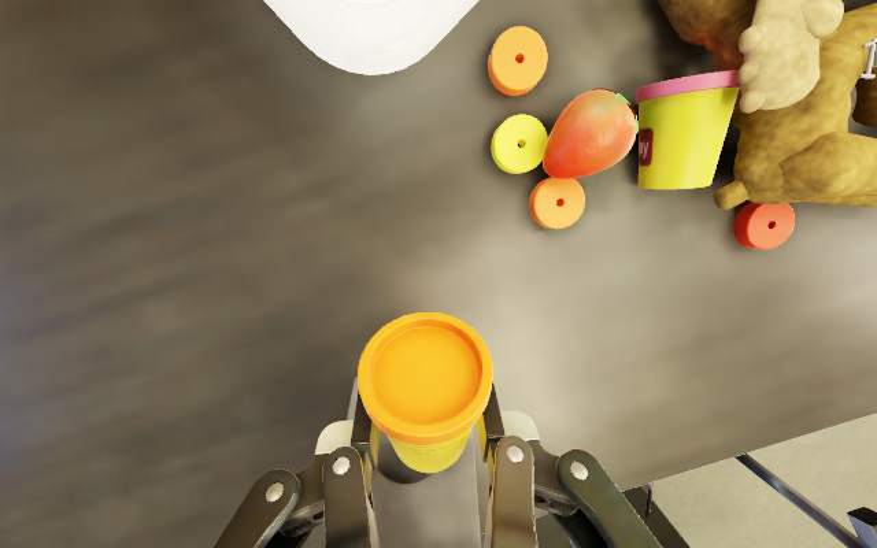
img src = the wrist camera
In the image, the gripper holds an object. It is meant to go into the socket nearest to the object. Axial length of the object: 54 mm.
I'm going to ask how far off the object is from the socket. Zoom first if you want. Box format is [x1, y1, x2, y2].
[350, 318, 580, 548]
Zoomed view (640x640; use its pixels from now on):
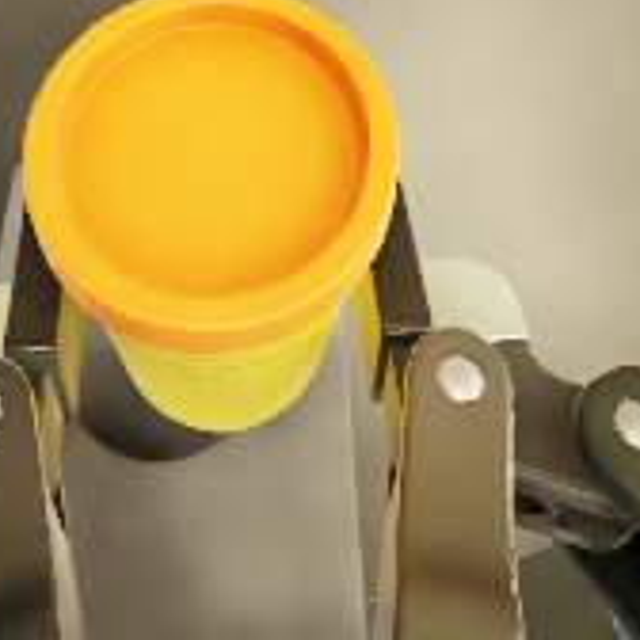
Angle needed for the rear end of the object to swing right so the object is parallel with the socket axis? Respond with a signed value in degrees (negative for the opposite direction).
0
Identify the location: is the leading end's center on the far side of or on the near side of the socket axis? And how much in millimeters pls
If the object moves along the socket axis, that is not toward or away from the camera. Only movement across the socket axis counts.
4.6 mm to the near side
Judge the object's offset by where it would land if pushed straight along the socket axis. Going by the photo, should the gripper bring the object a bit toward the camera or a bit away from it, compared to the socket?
A bit away from the camera, 4.6 mm.
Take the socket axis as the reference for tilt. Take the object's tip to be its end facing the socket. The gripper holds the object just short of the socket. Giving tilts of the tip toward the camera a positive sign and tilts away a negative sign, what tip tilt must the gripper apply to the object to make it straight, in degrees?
-5°
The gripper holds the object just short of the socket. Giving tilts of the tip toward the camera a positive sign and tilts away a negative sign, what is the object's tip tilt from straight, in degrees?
+5°
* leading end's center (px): (223, 307)
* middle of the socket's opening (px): (164, 326)
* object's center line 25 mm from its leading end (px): (218, 235)
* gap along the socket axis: 18.8 mm
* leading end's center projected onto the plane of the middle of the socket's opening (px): (224, 342)
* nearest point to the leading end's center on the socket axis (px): (157, 290)
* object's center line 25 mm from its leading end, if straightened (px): (220, 249)
